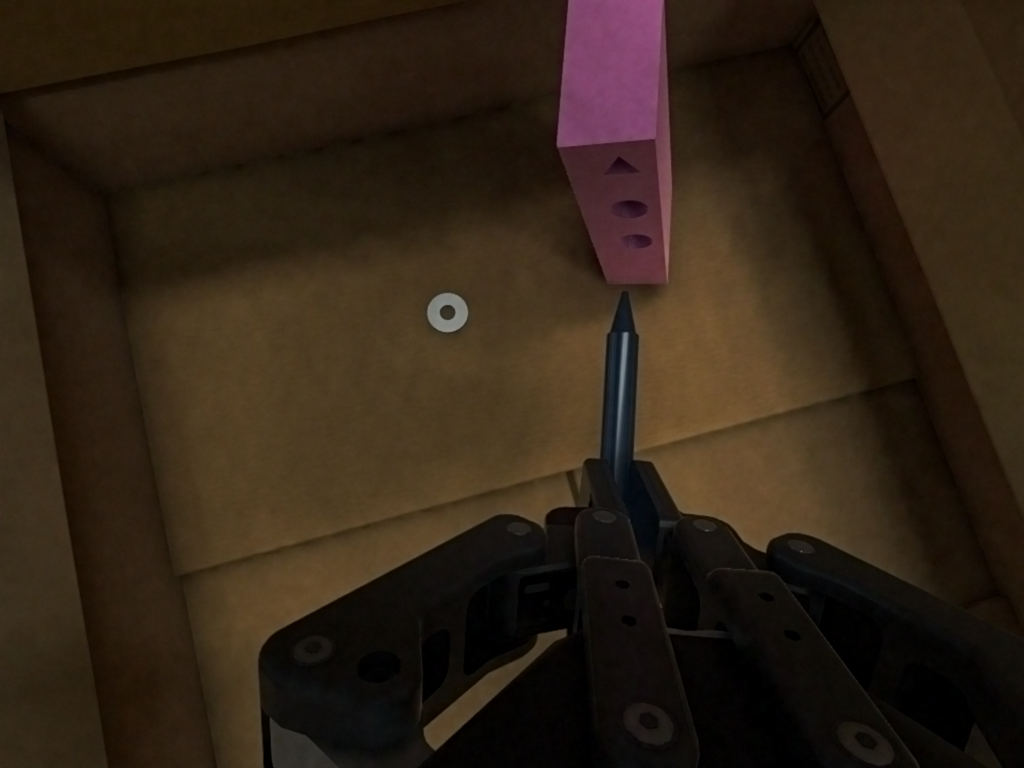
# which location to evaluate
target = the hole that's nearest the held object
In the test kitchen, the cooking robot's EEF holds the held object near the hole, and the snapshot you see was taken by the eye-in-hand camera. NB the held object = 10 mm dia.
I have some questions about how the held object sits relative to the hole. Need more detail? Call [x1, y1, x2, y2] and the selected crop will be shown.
[470, 100, 780, 410]
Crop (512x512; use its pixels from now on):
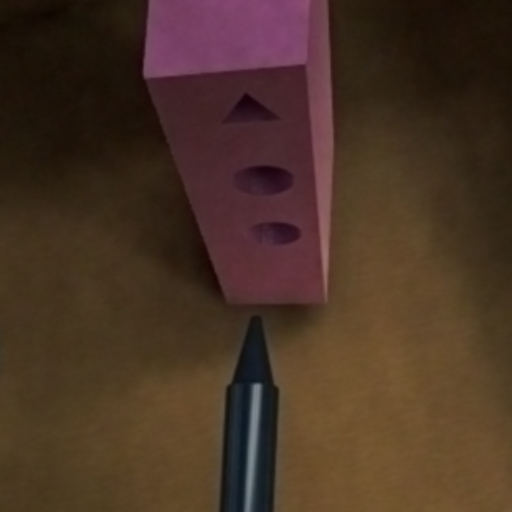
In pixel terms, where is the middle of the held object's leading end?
(256, 316)
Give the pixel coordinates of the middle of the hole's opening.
(262, 180)
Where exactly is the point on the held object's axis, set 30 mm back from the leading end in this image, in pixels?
(248, 470)
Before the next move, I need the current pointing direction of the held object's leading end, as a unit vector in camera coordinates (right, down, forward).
[0.08, -0.98, 0.17]
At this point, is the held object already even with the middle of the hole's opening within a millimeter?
No
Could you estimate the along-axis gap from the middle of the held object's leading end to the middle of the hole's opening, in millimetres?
29.9 mm
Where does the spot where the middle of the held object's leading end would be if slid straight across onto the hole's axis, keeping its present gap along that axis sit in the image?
(254, 323)
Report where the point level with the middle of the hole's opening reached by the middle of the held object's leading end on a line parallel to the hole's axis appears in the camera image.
(264, 170)
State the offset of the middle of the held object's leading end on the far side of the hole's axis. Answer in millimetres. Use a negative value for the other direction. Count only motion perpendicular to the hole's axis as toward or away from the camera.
-4.4
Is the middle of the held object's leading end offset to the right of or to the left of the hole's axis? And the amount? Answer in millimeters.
Right, 0.2 mm
